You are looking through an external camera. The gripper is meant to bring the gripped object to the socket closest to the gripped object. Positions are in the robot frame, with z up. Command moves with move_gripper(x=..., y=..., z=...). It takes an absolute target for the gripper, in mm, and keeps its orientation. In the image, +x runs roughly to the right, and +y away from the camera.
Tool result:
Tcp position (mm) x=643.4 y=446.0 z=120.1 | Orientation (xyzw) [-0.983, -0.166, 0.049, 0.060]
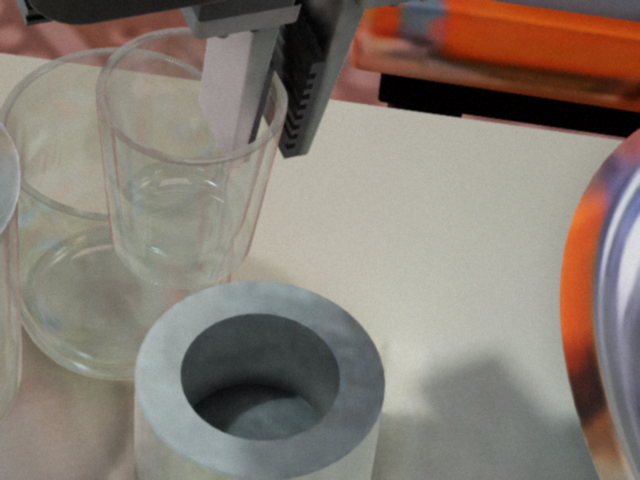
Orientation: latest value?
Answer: [-0.983, -0.166, 0.049, 0.060]
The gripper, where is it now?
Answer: x=643.4 y=446.0 z=120.1
